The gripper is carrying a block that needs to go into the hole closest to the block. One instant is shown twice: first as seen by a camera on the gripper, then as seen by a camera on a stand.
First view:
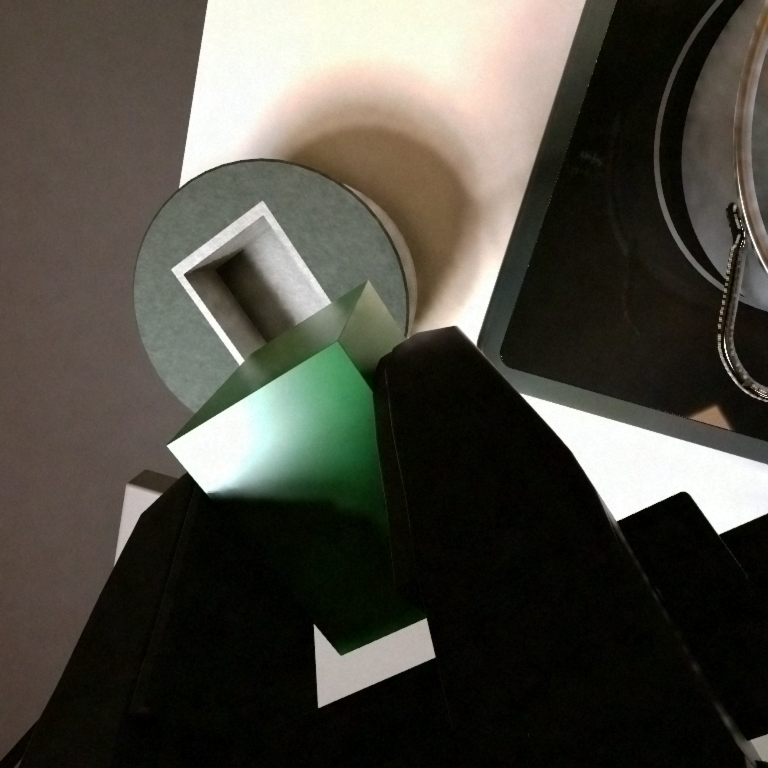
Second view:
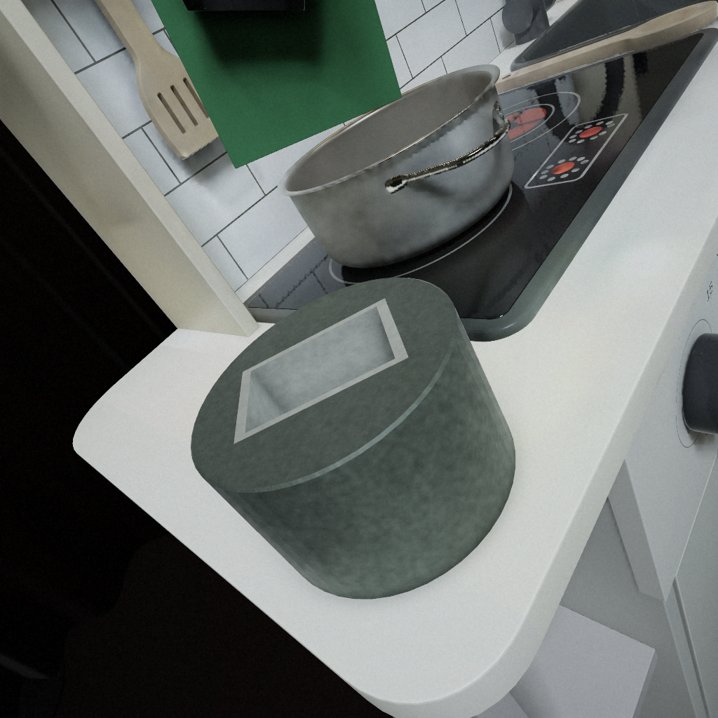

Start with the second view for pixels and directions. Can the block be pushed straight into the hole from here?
Not yet. Swing the block's tail end 6° left and 3° away from the camera, pivoting on its leading end. Shift the block 29.9 mm left and 17.2 mm toward the camera. Then guide it straight in.

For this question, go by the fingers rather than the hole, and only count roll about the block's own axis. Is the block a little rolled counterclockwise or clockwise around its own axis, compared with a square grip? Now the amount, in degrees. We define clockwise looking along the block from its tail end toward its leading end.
clockwise, 1°

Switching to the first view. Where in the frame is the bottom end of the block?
x=366, y=404

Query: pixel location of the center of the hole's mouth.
x=267, y=309

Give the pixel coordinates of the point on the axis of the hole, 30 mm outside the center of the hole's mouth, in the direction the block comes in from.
x=225, y=327

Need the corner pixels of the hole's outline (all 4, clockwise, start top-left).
x=183, y=274, x=263, y=214, x=351, y=345, x=270, y=397

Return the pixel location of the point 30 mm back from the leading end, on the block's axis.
x=346, y=489

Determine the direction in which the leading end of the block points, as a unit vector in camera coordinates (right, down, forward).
[0.07, -0.36, 0.93]

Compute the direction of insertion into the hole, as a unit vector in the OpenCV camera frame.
[0.10, -0.25, 0.96]

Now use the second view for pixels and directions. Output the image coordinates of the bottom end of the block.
x=314, y=123

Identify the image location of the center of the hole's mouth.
x=315, y=365

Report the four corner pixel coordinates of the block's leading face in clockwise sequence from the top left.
x=244, y=144, x=383, y=84, x=402, y=97, x=235, y=169

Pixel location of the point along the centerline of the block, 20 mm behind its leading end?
x=277, y=27

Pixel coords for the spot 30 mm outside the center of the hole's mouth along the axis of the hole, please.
x=248, y=268

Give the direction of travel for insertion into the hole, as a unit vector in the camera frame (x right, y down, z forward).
[0.45, 0.73, 0.52]

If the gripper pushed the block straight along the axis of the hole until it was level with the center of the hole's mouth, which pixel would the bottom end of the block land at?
x=396, y=282

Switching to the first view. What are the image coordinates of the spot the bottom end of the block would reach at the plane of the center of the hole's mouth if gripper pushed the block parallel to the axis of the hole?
x=389, y=354

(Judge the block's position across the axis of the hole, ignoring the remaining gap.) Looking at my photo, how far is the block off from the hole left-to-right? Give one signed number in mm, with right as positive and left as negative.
+32.6 mm

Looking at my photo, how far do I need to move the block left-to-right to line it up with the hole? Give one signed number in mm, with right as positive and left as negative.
-32.6 mm
